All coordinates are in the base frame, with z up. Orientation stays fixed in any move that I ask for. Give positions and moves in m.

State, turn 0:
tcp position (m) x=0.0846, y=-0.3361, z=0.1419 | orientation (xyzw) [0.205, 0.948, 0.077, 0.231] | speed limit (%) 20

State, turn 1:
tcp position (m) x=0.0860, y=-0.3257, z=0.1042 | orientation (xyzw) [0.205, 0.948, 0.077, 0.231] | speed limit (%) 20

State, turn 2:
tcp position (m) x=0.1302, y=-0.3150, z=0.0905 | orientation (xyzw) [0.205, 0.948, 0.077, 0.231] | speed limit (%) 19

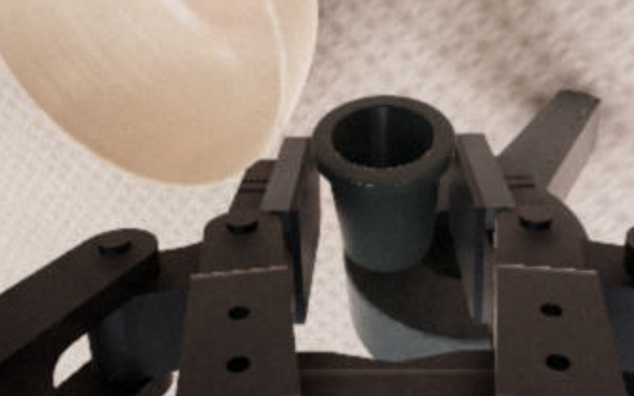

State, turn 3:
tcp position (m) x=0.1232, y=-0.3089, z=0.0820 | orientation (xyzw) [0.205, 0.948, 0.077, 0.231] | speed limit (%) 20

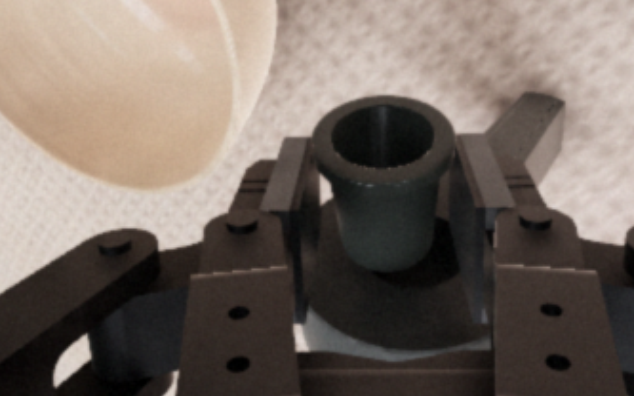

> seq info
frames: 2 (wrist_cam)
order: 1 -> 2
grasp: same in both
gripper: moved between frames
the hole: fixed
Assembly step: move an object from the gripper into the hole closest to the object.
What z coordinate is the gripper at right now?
0.0820 m

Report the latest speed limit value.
20%

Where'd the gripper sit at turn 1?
x=0.0860, y=-0.3257, z=0.1042
